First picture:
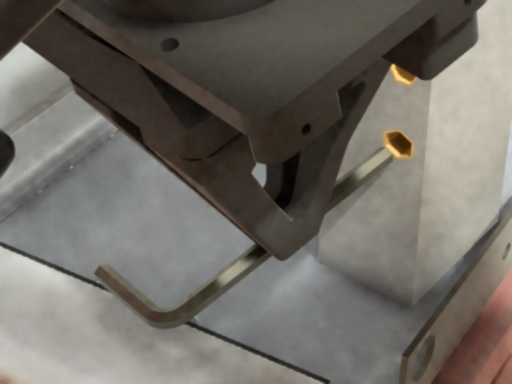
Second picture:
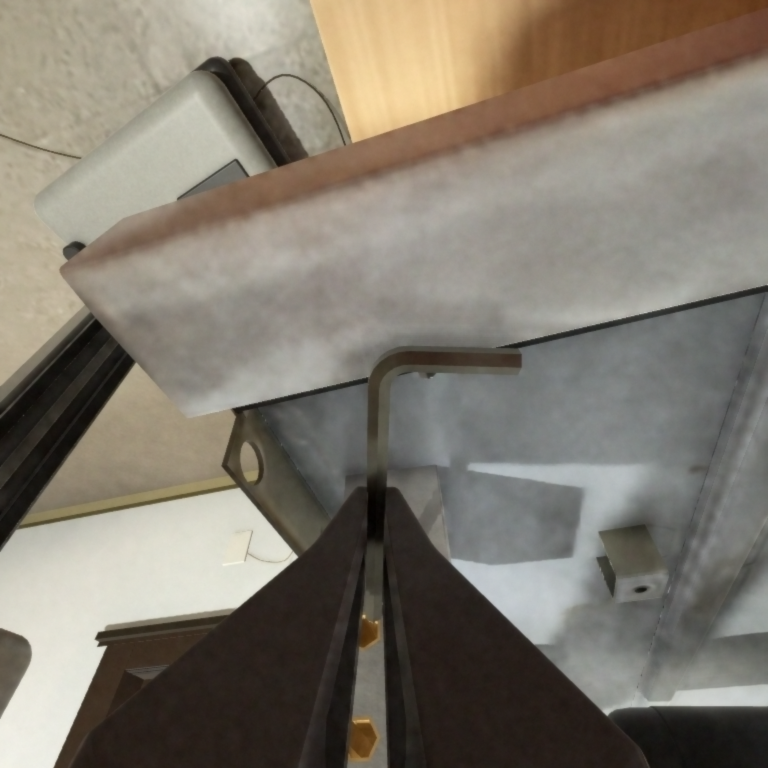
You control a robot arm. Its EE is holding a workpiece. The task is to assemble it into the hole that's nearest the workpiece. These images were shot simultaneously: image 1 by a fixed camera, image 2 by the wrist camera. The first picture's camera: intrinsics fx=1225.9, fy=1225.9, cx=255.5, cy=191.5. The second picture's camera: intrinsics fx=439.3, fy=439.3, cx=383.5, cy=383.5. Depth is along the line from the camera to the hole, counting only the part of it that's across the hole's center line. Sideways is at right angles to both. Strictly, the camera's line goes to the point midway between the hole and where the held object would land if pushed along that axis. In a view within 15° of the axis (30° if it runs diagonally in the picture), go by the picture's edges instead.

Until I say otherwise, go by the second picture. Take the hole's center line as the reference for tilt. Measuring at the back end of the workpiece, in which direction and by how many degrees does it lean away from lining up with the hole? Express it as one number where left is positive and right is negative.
-16°

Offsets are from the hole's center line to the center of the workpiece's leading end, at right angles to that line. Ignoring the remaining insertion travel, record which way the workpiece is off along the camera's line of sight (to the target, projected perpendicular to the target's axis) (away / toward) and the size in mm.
Away, 2 mm

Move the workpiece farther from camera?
No

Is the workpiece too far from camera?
Yes

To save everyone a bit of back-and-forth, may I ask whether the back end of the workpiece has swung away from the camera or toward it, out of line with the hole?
Away

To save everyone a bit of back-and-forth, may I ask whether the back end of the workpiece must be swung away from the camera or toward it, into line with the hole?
Toward

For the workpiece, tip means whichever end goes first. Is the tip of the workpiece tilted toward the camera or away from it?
toward

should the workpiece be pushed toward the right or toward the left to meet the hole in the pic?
toward the left
